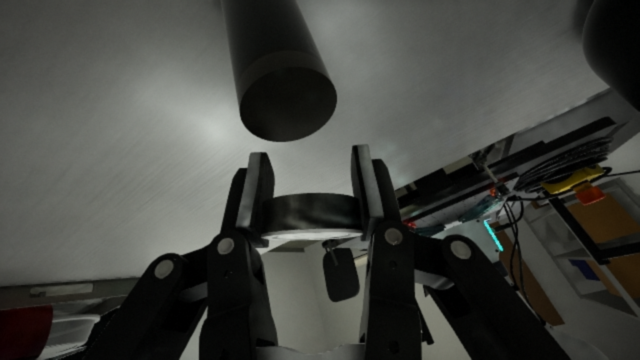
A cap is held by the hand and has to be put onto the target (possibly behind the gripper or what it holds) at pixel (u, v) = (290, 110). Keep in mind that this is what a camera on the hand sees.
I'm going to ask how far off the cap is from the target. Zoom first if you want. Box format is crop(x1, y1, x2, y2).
crop(160, 60, 410, 310)
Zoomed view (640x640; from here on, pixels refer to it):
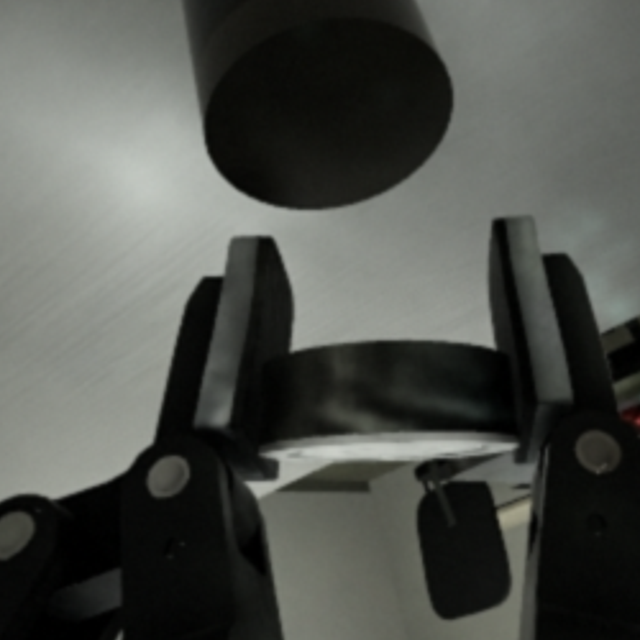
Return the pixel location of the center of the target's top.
(334, 130)
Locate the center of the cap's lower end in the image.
(387, 371)
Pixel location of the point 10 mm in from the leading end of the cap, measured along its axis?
(389, 433)
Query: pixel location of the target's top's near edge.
(304, 21)
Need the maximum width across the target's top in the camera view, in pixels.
253
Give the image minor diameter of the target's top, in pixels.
185
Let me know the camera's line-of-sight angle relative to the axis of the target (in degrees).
46.1
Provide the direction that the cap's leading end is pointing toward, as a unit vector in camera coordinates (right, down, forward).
[-0.04, -0.95, 0.30]
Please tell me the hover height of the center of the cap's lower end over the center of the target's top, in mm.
35
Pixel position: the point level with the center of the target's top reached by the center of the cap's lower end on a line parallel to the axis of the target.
(339, 202)
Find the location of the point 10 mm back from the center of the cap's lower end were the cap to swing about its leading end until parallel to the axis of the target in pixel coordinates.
(404, 429)
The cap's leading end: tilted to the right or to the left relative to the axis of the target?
right
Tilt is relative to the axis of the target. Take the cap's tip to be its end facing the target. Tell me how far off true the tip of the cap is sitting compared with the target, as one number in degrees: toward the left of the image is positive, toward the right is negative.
-14.4°
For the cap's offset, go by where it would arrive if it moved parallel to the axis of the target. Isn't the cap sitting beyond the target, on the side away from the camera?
Yes
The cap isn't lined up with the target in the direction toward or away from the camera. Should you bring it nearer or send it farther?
Nearer
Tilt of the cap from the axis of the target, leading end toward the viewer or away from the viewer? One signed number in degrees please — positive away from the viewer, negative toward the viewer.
-9.3
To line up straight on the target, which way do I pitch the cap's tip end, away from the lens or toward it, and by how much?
Away from the lens, 9.3°
